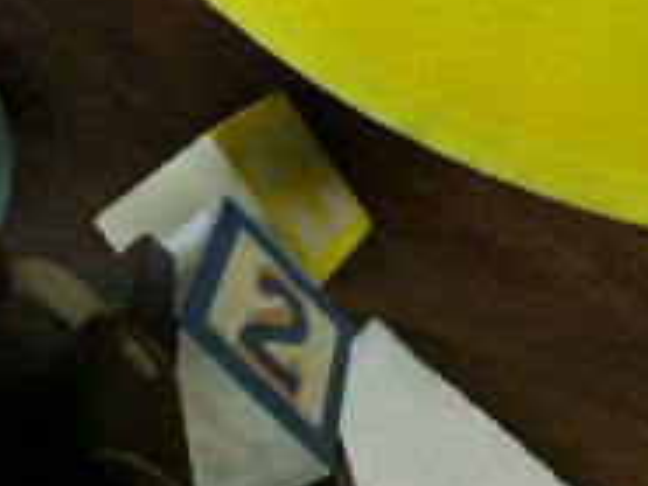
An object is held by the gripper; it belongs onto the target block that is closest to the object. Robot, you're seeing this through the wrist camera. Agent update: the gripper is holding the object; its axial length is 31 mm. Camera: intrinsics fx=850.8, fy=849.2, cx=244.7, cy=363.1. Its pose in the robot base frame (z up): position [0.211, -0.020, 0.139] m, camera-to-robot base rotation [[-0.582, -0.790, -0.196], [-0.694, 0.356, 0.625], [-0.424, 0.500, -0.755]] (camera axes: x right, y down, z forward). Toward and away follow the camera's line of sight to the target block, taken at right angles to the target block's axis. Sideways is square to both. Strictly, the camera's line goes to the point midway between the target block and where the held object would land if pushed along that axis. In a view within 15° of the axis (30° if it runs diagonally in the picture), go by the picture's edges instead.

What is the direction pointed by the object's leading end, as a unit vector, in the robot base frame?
[0.24, 0.10, -0.97]

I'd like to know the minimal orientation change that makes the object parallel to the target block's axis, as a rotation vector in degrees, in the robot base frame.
[-6, 14, 0]

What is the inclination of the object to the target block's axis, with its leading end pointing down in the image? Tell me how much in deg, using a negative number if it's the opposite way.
-15

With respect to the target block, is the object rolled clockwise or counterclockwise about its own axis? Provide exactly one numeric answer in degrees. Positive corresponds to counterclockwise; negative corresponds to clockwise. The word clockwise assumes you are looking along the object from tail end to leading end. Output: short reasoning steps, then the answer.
Across its leading end, its midline runs from [157, 244] to [286, 370]
Matched to the target block, that would run from [158, 243] to [285, 371]
So it's rolled about 1° counterclockwise
Answer: 1

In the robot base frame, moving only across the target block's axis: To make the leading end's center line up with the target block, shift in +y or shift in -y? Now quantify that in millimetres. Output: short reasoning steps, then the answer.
Move down in the image ≈ -9.1 mm, along [-0.99, -0.16, 0.00]
Move away from the camera ≈ 0.7 mm, along [-0.16, 0.99, 0.00]
y: -9.1 × -0.16 + 0.7 × 0.99 = 2.1 mm
Answer: 2.1 mm +y

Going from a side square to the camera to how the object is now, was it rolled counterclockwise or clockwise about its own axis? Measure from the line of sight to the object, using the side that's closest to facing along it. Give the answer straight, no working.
Clockwise

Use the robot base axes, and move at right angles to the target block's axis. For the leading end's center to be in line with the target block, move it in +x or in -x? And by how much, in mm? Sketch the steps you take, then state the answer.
Move down in the image ≈ -9.1 mm, along [-0.99, -0.16, 0.00]
Move away from the camera ≈ 0.7 mm, along [-0.16, 0.99, 0.00]
x: -9.1 × -0.99 + 0.7 × -0.16 = 8.9 mm
Answer: 8.9 mm +x
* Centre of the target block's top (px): [199, 254]
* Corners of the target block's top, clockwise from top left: [90, 221], [206, 129], [320, 291], [194, 359]
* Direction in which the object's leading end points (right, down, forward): [0.20, -0.64, 0.74]
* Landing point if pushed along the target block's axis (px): [240, 293]
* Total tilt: 15°
